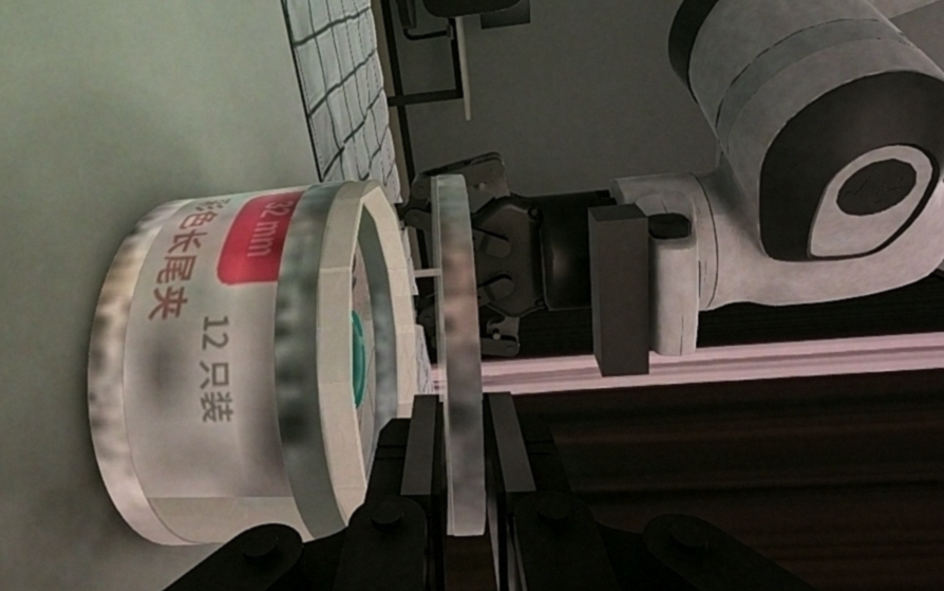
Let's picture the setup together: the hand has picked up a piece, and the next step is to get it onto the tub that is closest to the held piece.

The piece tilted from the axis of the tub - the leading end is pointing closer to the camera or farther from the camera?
closer
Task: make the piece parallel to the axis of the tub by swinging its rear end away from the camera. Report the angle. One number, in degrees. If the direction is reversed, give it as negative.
-6
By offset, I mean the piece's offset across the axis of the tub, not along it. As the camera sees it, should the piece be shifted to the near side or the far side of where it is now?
the near side
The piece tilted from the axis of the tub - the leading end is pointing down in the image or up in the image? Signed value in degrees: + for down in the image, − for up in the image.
-1
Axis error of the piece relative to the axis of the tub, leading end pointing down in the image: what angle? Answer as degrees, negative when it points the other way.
-1
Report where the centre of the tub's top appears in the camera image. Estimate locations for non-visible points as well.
(392,352)
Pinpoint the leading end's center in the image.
(439,345)
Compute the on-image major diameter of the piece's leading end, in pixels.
358 px
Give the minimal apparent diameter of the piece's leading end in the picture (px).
5 px
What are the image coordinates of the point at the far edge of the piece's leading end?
(440,345)
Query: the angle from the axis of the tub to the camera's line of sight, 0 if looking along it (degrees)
79 degrees
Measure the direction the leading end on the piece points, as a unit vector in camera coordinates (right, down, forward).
[-1.00, 0.05, 0.02]
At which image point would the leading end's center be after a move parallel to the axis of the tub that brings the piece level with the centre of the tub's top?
(397,347)
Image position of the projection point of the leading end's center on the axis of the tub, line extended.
(436,349)
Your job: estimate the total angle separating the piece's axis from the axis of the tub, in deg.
6 degrees
